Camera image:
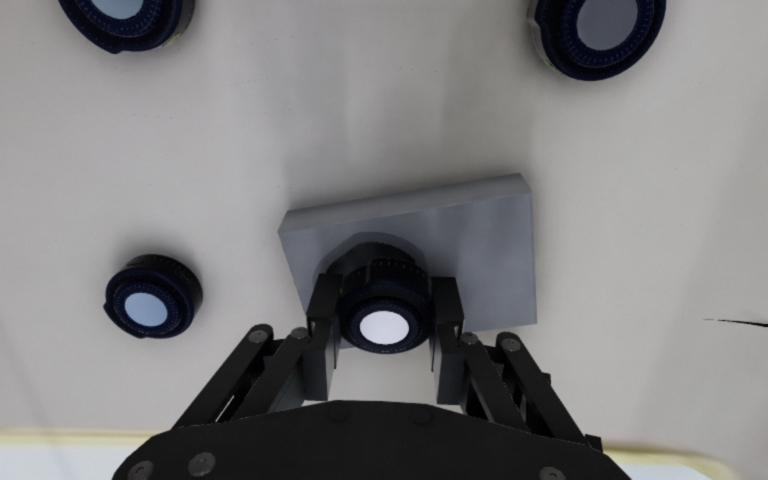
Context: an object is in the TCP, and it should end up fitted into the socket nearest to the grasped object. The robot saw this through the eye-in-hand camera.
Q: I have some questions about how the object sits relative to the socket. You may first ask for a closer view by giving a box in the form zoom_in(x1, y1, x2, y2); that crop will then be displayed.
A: zoom_in(280, 170, 510, 400)
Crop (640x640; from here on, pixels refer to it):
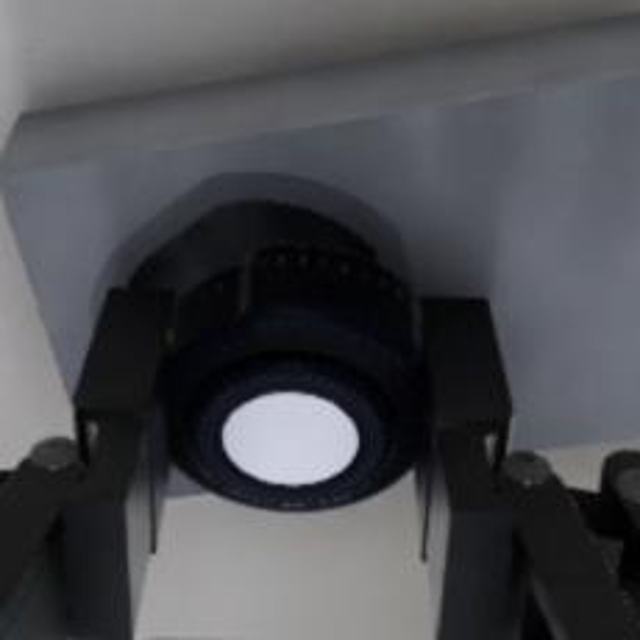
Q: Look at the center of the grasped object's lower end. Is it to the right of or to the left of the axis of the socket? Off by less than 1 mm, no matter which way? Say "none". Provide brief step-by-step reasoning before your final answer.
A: Leading end at (296, 349), socket at (259, 326)
Gap along the axis ≈ 4.9 mm
Pushed straight in, it lands at (297, 324)
Its miss has a component of 38.1 px to the right
Scale that way ≈ 8.95 px/mm
Offset = 38.1 / 8.95 = 4.3 mm
Answer: right
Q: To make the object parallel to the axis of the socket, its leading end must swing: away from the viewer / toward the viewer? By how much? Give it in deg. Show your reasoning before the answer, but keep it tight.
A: Leading end at (296, 349)
10 mm back along its center line: (293, 418)
If it were straight, that would be at (295, 407)
The difference has a component of 12.4 px away from the viewer
At about 7.82 px/mm, that's 12.4 / 7.82 = 1.6 mm
Its tail end leans asin(1.6 / 10) = 9° that way, so its leading end points toward the viewer
Answer: away, 9°
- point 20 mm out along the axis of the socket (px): (250, 442)
